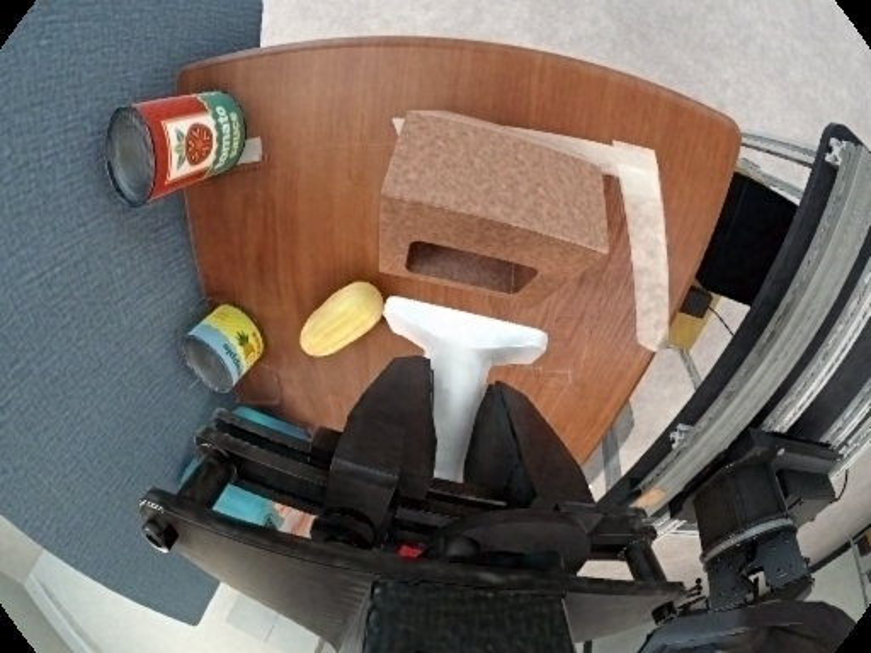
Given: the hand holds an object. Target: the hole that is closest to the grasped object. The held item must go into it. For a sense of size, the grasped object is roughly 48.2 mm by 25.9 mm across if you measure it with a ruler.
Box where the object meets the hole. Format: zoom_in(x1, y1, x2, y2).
zoom_in(80, 10, 590, 520)
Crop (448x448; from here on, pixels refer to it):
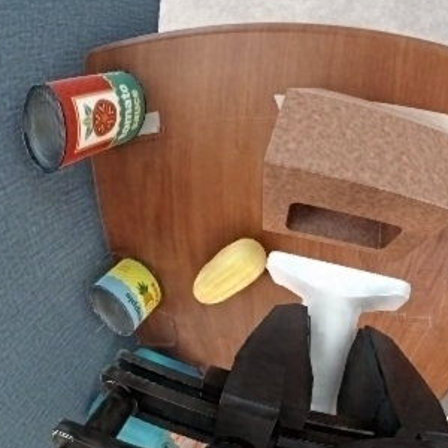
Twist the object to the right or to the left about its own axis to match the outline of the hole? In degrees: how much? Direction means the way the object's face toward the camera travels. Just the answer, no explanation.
11° right
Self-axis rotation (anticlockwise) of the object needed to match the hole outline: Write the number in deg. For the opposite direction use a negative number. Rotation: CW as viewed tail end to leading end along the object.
-11
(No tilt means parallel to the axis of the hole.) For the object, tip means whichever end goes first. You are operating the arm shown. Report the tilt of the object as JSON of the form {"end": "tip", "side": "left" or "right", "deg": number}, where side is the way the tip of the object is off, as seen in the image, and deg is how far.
{"end": "tip", "side": "right", "deg": 5}
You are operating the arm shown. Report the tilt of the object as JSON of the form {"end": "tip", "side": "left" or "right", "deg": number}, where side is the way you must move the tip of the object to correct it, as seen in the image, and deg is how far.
{"end": "tip", "side": "left", "deg": 5}
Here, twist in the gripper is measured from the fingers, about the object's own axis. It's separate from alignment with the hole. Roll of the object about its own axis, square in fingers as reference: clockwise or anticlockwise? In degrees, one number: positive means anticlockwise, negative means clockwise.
12
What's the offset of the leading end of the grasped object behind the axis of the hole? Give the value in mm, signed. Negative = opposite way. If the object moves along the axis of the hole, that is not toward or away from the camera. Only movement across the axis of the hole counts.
-28.7
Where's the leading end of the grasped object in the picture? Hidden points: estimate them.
(339, 276)
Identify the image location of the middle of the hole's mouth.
(341, 228)
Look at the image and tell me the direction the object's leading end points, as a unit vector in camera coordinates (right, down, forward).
[0.25, -0.93, 0.27]
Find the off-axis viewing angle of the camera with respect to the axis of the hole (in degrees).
64
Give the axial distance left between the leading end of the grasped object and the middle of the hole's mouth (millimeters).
32.8
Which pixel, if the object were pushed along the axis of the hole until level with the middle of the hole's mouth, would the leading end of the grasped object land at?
(349, 197)
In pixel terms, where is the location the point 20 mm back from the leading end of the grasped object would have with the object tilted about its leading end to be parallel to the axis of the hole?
(330, 332)
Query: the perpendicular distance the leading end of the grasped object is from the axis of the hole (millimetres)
28.8
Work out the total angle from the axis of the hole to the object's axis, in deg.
5
